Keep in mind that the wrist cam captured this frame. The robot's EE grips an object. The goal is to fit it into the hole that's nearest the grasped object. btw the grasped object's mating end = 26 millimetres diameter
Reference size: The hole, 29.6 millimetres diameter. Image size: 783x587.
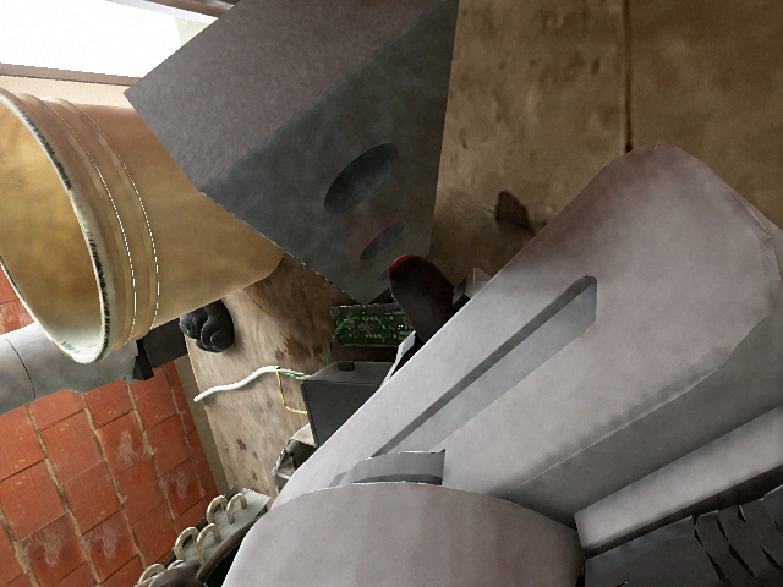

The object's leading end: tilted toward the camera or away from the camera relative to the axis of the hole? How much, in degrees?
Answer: 14° away

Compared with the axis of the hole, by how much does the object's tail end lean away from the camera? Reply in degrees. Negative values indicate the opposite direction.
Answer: -14

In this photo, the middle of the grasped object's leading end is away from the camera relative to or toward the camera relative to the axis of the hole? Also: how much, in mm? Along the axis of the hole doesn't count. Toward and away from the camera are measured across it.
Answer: Hard to tell from this view: somewhere between 2.0 mm toward and 9.0 mm away. I'd look again from closer, or from another side.
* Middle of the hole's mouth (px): (383, 241)
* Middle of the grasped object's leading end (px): (399, 261)
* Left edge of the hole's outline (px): (360, 260)
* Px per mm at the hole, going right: 2.0
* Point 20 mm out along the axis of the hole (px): (408, 271)
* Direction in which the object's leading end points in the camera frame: [-0.54, -0.75, 0.37]
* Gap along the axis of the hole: 13.1 mm
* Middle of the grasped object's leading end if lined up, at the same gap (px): (399, 261)
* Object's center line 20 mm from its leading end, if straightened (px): (424, 291)
